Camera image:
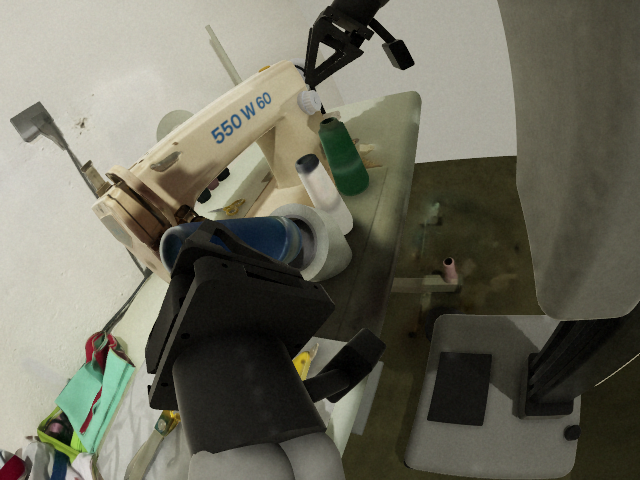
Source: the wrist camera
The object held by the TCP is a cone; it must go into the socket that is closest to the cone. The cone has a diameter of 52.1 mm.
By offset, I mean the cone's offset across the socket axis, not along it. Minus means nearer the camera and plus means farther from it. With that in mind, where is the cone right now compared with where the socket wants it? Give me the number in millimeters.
+7 mm
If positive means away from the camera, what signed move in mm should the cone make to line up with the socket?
-7 mm
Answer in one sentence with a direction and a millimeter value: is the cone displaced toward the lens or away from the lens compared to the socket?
It is displaced 7 mm away from the lens.
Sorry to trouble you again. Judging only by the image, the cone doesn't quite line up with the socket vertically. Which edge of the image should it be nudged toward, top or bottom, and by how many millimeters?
Bottom, 4 mm
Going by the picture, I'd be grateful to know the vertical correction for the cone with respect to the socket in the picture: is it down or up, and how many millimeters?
Down, 4 mm
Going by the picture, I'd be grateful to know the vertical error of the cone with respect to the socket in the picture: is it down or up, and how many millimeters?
Up, 4 mm
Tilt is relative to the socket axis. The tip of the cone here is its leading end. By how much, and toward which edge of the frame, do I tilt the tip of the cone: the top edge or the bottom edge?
4° toward the bottom edge
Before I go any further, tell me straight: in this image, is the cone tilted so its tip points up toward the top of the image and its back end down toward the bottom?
Yes
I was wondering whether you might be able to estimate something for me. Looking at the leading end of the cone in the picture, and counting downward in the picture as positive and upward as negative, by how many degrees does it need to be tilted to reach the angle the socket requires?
+4°
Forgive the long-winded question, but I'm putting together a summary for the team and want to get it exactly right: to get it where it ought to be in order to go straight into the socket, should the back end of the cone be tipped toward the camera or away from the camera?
Away
